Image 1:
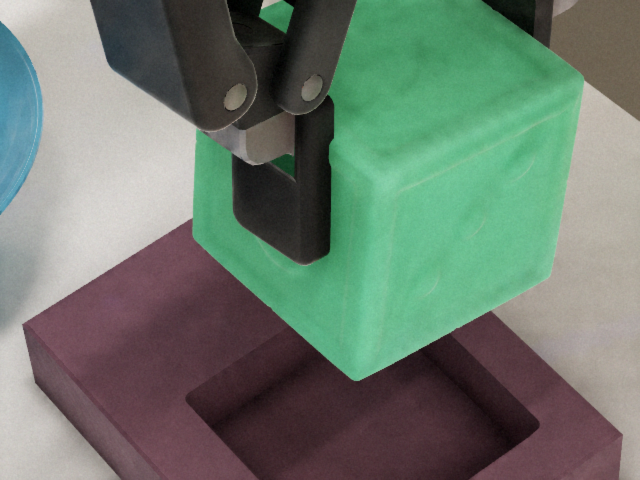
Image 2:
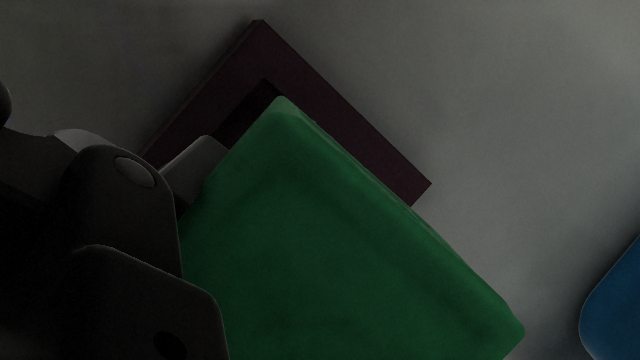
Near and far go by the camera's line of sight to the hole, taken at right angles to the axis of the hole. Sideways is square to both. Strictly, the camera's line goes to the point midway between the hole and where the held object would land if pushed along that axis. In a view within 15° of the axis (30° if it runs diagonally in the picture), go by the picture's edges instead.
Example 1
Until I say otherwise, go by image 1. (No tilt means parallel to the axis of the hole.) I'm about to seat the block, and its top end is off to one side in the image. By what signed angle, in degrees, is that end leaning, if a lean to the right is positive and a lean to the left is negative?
6°
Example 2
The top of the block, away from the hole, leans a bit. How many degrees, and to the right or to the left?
6° to the right
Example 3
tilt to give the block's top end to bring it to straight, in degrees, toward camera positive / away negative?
+10°
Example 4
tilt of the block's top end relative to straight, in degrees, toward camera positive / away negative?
-10°
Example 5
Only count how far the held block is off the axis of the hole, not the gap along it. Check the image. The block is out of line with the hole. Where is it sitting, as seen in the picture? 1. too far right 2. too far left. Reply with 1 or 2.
1
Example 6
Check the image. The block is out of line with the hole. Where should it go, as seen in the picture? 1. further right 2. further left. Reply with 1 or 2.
2
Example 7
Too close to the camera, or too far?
Too far.
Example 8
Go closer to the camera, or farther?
Closer.
